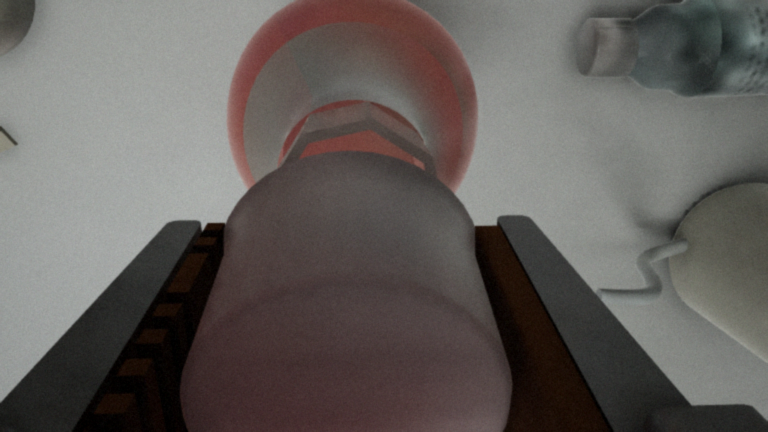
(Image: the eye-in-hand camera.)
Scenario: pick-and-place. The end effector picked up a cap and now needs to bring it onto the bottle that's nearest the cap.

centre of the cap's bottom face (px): [351, 271]
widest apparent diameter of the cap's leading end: 262 px
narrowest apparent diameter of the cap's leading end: 217 px
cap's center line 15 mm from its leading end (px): [349, 358]
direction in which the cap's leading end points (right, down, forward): [-0.04, -0.49, 0.87]
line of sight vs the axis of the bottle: 17°
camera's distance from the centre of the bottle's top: 8.0 cm

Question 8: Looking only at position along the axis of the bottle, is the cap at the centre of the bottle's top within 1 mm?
no
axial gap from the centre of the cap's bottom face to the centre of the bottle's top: 9.8 mm
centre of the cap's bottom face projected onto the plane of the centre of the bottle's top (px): [350, 243]

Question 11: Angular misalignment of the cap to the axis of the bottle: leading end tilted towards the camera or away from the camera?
towards

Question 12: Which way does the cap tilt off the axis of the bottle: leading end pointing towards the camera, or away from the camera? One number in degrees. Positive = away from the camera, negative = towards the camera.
-12

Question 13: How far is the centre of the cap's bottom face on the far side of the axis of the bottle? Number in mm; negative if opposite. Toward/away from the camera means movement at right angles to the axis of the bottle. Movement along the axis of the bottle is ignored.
+5.0

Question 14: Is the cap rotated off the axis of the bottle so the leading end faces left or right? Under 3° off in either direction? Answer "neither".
neither
